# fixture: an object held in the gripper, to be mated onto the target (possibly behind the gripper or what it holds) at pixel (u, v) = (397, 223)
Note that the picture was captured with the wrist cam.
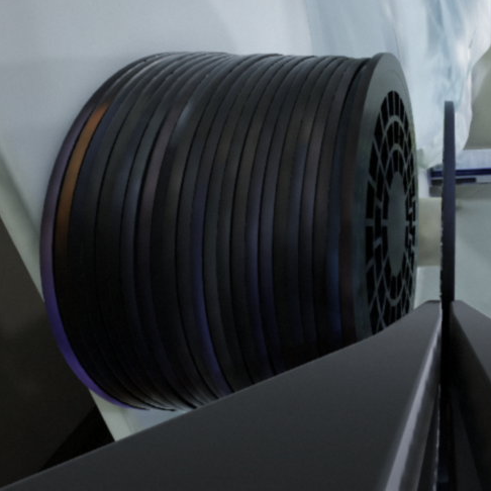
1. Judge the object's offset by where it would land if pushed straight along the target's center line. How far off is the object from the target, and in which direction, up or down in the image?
15 mm down

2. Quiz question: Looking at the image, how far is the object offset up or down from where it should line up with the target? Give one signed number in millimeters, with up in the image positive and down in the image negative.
-15 mm

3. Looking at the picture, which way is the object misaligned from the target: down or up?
Down

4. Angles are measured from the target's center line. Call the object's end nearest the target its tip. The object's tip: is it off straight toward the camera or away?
Toward, by 5°.

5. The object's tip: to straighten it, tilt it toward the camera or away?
Away, by 5°.

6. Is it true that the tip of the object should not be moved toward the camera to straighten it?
Yes
